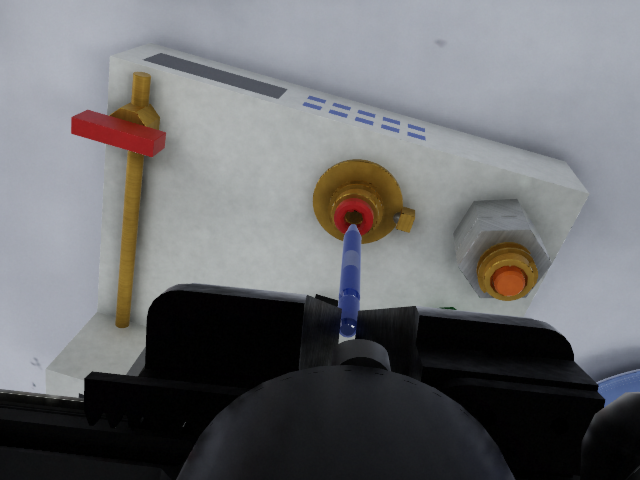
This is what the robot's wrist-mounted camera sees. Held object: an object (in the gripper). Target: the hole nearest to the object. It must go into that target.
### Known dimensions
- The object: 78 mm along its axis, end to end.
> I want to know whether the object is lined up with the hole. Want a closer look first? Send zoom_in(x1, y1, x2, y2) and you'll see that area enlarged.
zoom_in(300, 170, 400, 270)
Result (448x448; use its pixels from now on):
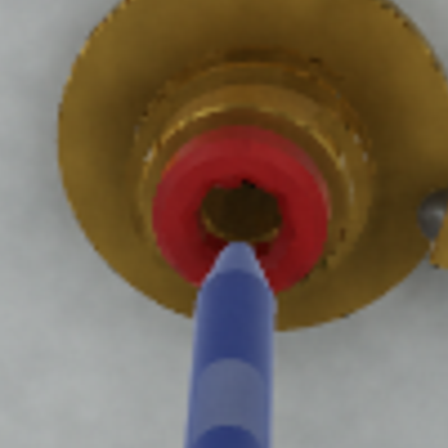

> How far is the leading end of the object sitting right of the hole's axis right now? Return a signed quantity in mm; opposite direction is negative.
0.7

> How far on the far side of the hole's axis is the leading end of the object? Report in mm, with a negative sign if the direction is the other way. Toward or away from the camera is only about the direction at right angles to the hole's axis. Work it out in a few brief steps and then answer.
Leading end at [238, 256], hole at [238, 225]
Gap along the axis ≈ 2.3 mm
Pushed straight in, it lands at [240, 247]
Its miss has a component of 20.3 px away from the camera
Scale that way ≈ 8.83 px/mm
Offset = 20.3 / 8.83 = 2.3 mm
Answer: 2.3

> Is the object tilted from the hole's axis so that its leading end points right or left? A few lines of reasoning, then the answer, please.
Leading end at [238, 256]
30 mm back along its center line: [230, 401]
If it were straight, that would be at [205, 401]
The difference has a component of 24.6 px right
At about 11.09 px/mm, that's 24.6 / 11.09 = 2.2 mm
Its tail end leans asin(2.2 / 30) = 4° that way, so its leading end points left
Answer: left
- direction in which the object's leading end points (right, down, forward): [0.08, -0.46, 0.89]
